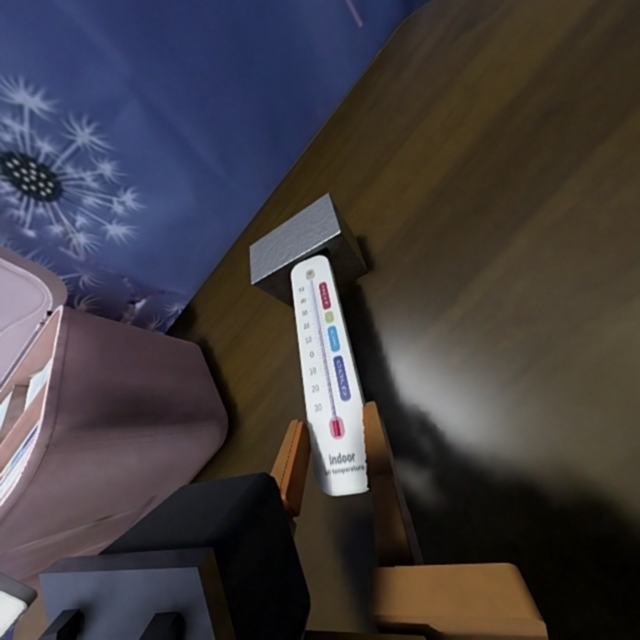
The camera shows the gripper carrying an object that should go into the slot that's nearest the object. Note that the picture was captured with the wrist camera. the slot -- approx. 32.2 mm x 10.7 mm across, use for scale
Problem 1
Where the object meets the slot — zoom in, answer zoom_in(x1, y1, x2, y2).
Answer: zoom_in(200, 210, 420, 430)
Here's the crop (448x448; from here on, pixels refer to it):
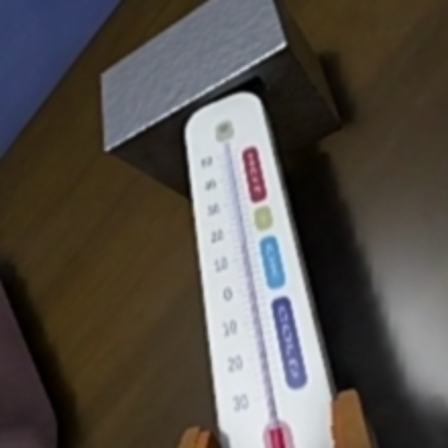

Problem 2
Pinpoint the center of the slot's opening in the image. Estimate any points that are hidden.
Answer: (227, 101)

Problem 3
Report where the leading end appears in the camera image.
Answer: (223, 106)

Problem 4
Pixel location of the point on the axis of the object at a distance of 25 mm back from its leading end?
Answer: (232, 157)

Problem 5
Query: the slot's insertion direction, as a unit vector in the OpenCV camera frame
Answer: [-0.18, -0.88, 0.45]

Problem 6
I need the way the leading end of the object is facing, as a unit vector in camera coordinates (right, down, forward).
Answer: [-0.15, -0.85, 0.51]

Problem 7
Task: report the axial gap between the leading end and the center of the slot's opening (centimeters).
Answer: 0.2 cm

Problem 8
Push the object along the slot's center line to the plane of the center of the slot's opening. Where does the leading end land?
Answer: (222, 102)

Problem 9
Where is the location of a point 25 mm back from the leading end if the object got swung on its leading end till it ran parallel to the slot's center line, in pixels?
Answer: (234, 160)

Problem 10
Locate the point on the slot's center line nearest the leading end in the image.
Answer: (228, 106)

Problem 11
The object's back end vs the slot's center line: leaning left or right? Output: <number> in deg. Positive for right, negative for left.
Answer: -1

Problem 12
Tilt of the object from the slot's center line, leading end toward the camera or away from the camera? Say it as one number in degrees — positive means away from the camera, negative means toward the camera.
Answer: 4

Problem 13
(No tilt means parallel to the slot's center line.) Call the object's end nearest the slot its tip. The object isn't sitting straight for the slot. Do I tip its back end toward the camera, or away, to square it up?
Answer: Away

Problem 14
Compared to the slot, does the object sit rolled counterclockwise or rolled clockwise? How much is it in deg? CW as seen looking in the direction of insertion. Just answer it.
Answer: clockwise, 10 degrees
